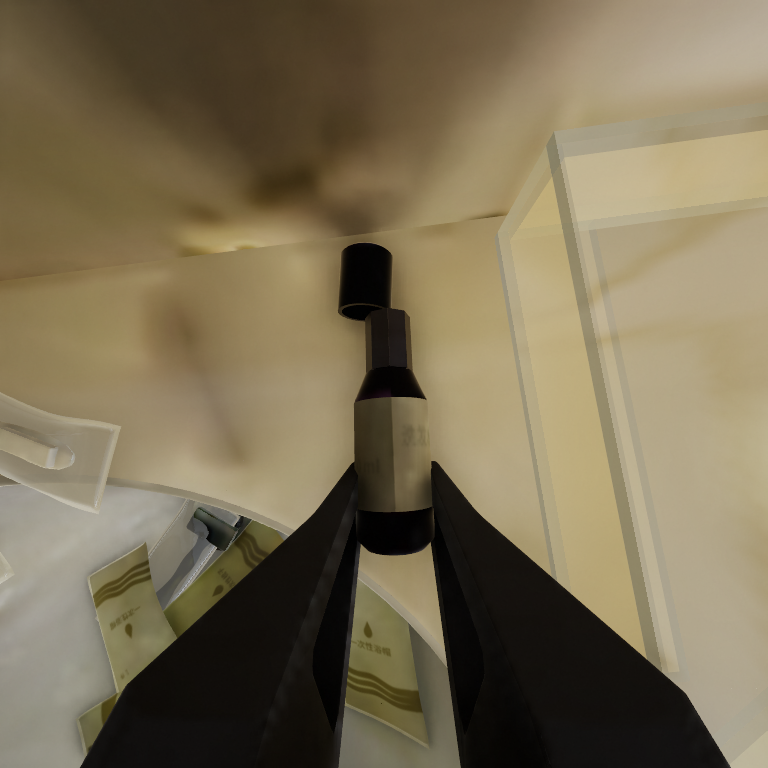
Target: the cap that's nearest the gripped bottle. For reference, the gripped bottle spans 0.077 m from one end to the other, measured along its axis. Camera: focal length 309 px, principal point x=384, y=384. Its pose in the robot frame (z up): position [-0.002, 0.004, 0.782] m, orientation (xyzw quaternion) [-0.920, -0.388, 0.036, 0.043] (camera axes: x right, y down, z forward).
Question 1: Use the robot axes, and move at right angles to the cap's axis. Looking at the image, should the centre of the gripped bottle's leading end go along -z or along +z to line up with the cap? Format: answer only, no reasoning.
-z
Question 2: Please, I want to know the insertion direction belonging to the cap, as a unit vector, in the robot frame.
[-0.70, 0.72, -0.01]
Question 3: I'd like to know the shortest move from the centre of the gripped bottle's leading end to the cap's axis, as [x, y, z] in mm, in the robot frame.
[-6.7, -6.5, -7.2]
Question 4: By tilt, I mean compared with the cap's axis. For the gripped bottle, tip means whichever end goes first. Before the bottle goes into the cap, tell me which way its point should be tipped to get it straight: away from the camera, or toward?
Toward
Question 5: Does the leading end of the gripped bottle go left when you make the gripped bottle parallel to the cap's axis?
No
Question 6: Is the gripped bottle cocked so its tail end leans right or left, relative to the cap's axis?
Right
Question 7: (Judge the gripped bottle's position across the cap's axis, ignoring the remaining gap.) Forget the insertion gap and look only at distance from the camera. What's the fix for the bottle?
Move it away from the camera.
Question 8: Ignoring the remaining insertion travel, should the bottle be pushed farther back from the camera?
Yes.
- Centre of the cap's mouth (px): x=364, y=313
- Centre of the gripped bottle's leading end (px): x=387, y=318
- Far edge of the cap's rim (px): x=365, y=320
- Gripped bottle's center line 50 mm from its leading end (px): x=392, y=456
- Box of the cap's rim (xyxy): [342, 304, 387, 320]
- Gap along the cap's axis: 4 mm
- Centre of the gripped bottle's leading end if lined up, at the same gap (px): x=364, y=323
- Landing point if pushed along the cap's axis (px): x=387, y=307
